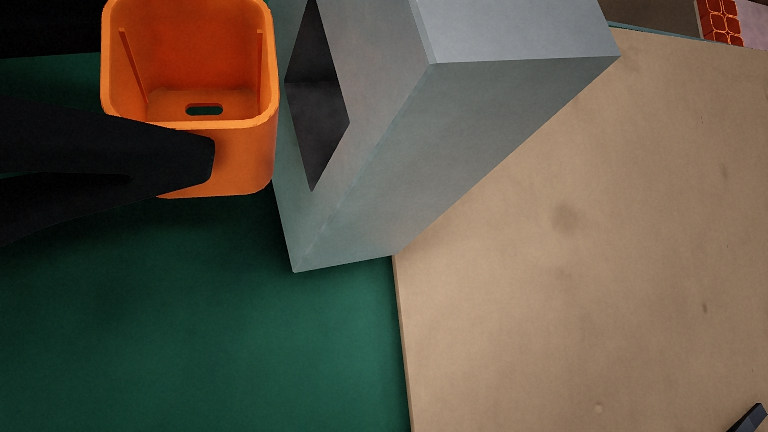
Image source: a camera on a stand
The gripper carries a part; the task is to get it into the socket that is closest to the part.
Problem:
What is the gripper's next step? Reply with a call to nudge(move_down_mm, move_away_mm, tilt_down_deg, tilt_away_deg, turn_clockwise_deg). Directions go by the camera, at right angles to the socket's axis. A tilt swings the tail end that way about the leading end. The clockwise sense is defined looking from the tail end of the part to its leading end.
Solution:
nudge(0.0, -0.2, 3, -9, 0)
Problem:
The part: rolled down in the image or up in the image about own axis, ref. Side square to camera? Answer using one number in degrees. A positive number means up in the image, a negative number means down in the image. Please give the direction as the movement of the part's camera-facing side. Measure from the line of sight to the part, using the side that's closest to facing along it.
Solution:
+31
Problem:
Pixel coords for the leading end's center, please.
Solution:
(273,101)
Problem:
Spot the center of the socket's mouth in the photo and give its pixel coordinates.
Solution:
(311,99)
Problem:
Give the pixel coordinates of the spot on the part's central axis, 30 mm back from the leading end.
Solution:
(130,102)
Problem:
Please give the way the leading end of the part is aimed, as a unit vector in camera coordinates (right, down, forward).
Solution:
[0.97, -0.06, 0.25]
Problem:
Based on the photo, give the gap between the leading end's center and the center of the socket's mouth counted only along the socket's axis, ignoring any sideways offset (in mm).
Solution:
8.8 mm
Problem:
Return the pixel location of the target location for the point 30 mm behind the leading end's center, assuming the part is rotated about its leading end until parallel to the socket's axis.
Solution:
(129,110)
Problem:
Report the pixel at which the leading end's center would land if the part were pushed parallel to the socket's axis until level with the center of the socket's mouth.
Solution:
(311,99)
